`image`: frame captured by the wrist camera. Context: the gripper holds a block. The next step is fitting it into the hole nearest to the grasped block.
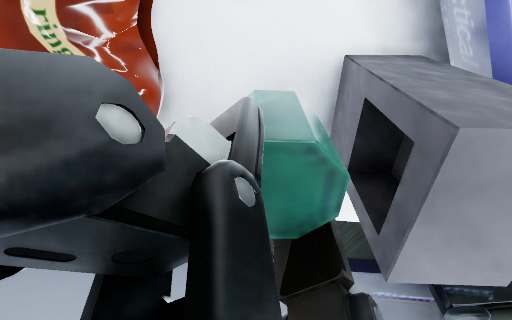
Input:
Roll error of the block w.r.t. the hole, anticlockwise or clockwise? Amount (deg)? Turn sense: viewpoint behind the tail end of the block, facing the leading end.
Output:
Clockwise, 1.3°
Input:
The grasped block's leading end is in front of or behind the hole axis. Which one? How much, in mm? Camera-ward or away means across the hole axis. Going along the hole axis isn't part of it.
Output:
In front, 13.7 mm
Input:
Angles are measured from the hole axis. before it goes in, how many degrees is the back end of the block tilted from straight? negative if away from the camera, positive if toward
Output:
+3.2°
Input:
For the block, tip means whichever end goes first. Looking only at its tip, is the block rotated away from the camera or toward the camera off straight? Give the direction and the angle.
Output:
Away from the camera, 3.2°
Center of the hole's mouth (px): (371, 161)
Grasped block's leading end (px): (327, 159)
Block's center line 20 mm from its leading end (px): (271, 158)
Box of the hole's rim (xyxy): [347, 96, 414, 236]
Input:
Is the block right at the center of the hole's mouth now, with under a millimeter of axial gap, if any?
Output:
No
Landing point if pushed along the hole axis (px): (388, 161)
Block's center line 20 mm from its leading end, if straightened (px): (271, 158)
